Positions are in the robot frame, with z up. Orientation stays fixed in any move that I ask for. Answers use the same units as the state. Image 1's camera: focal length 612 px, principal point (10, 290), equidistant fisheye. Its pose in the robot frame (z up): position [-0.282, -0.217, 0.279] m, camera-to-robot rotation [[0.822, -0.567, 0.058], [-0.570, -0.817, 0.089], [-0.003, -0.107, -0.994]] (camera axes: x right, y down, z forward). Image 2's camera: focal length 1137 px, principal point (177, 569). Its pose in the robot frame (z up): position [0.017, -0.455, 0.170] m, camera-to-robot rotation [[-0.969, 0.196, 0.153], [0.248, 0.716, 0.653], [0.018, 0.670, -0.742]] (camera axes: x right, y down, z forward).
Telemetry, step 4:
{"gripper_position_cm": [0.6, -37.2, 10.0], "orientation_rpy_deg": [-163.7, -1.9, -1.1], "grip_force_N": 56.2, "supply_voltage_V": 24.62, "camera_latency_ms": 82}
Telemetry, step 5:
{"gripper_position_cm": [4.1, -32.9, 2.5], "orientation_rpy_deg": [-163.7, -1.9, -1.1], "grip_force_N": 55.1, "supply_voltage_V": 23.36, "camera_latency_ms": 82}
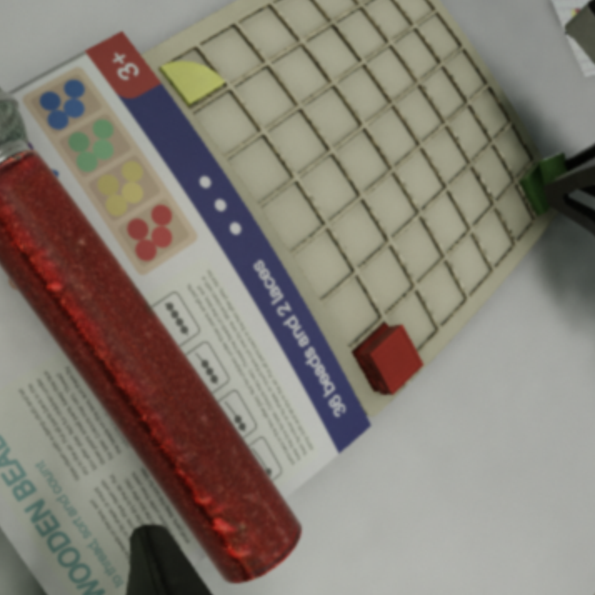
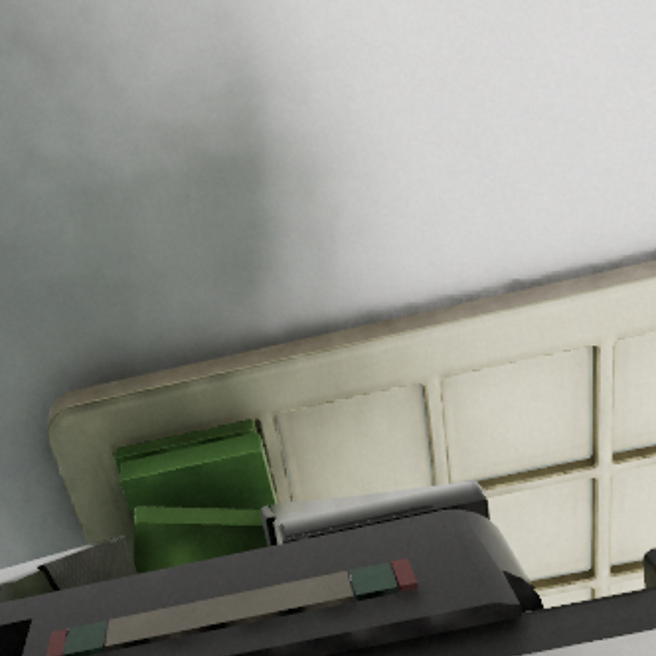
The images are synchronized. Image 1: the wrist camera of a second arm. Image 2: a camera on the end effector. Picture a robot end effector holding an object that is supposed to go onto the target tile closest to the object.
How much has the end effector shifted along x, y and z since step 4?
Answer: [3.5, 4.3, -7.5]
